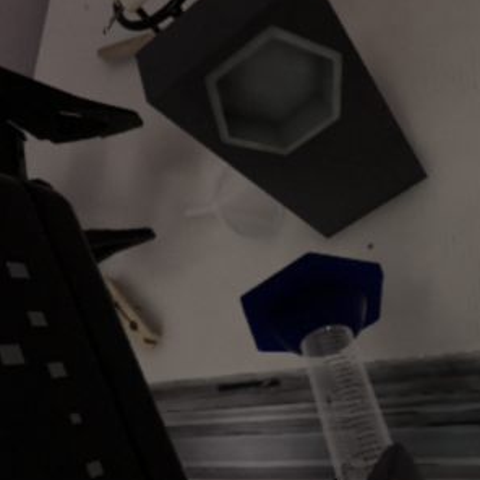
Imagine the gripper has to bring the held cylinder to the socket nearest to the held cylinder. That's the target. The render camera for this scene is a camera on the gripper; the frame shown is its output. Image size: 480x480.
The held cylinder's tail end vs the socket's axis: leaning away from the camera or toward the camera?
toward
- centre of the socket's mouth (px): (279,100)
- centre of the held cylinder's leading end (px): (315,303)
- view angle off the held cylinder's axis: 55°
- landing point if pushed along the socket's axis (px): (243,110)
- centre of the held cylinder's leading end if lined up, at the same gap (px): (359,288)
